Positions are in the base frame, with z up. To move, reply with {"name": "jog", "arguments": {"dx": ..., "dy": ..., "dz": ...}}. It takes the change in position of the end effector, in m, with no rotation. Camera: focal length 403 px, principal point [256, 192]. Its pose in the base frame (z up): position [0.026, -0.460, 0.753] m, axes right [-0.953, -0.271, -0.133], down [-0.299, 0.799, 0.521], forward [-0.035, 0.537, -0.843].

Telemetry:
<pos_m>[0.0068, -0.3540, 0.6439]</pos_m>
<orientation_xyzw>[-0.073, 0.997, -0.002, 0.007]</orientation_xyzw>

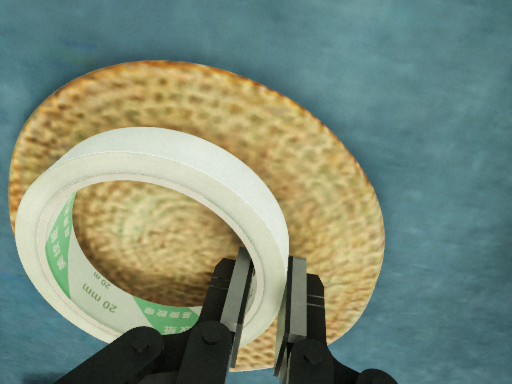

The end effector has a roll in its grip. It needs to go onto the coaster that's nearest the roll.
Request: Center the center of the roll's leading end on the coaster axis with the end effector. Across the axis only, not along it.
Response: {"name": "jog", "arguments": {"dx": -0.0092, "dy": 0.0097, "dz": 0.0000}}

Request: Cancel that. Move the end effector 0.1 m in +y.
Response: {"name": "jog", "arguments": {"dx": 0.0000, "dy": 0.1000, "dz": 0.0000}}

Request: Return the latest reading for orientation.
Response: [-0.073, 0.997, -0.002, 0.007]
